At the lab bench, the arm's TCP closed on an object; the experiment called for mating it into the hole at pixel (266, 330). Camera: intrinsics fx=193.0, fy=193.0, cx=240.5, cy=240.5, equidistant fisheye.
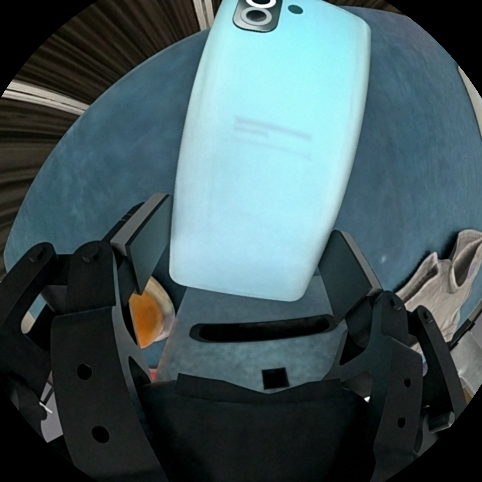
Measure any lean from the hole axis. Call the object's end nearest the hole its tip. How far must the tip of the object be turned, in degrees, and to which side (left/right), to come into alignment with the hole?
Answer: 13.3 degrees, right
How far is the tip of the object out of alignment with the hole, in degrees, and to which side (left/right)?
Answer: 13.3 degrees, left
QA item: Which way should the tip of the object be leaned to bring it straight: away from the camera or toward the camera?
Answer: The tip should be leaned 5.3° toward the camera.
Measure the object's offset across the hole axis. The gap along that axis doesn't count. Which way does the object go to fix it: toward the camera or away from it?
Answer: Toward the camera, 3.8 mm.
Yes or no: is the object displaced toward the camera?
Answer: No
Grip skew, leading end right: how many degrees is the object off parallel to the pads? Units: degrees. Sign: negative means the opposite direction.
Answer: +1.1
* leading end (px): (237, 293)
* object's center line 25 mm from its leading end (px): (247, 252)
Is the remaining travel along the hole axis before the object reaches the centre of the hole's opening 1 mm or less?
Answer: no
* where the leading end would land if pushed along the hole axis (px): (239, 326)
